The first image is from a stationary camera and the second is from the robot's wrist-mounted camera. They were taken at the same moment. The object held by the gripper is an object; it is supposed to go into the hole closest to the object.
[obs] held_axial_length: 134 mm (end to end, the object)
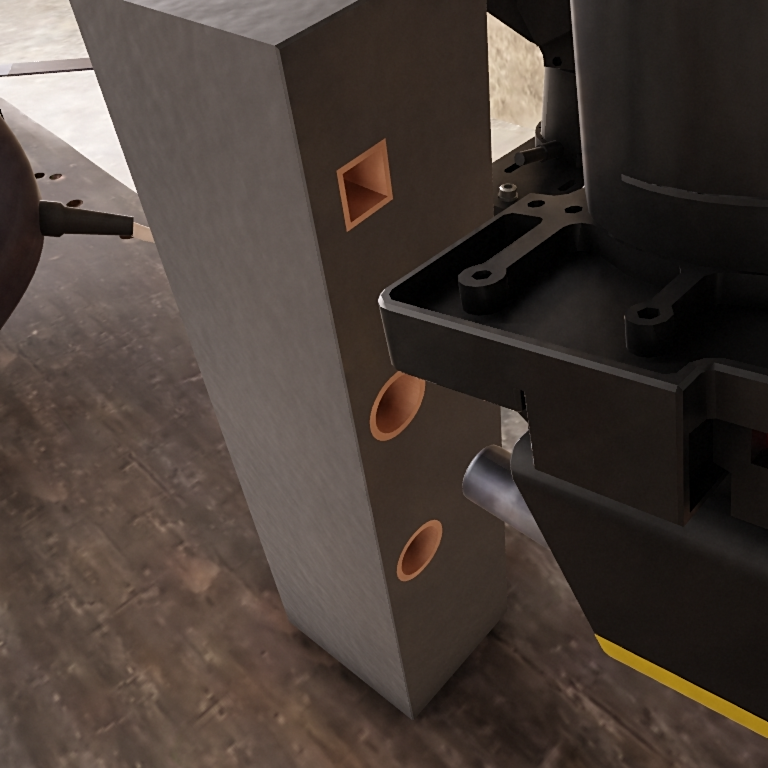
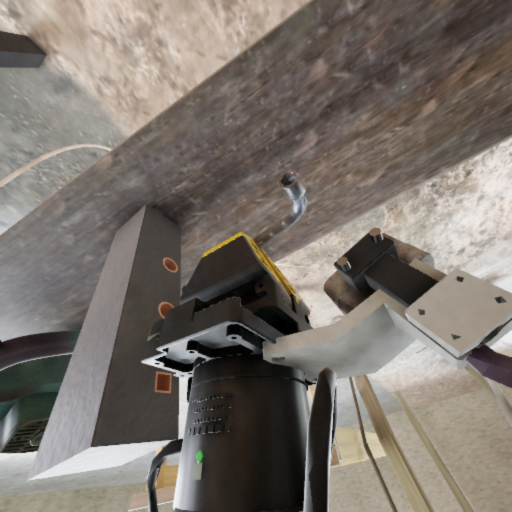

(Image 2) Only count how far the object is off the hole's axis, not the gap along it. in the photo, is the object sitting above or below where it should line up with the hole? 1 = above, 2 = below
1
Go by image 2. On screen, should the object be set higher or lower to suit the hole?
lower
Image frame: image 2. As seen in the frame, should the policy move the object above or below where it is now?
Below
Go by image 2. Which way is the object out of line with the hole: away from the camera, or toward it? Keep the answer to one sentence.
It is out of line away from the camera.
